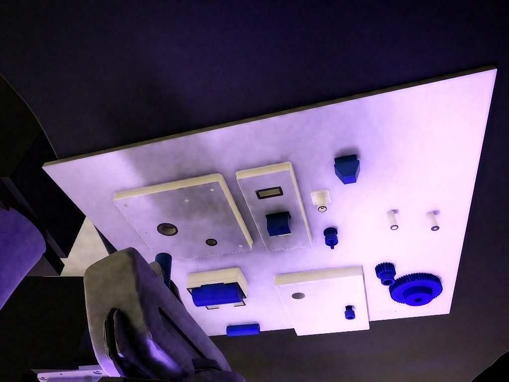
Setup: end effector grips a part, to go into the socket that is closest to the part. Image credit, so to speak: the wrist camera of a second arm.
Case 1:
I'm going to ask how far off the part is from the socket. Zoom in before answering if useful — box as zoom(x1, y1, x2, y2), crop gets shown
zoom(130, 190, 230, 290)
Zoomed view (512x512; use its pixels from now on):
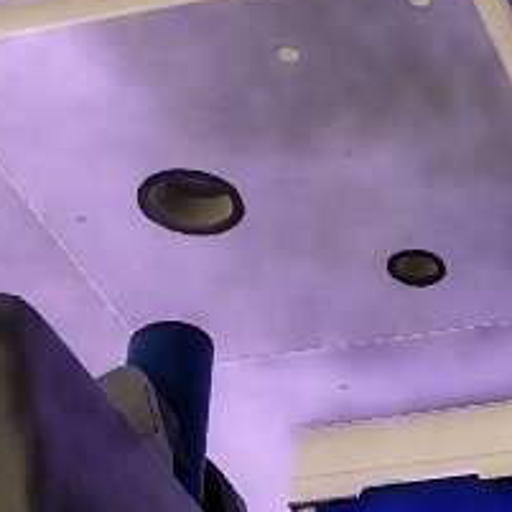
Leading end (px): (171, 345)
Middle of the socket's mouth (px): (190, 203)
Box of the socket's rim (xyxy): [149, 176, 232, 228]
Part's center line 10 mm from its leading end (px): (166, 388)
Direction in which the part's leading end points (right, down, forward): [-0.09, -0.68, 0.73]
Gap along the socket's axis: 34.9 mm
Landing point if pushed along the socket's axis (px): (204, 202)
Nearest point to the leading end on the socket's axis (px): (156, 346)
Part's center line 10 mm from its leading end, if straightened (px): (161, 389)
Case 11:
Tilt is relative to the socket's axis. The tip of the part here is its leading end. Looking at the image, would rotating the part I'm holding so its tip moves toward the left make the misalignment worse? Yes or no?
Yes
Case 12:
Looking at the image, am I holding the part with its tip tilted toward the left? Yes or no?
Yes
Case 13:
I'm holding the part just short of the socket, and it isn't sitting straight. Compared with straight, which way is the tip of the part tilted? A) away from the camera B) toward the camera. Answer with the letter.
A
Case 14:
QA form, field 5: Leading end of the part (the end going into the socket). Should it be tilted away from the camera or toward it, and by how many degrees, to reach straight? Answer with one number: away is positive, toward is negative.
-4.7°
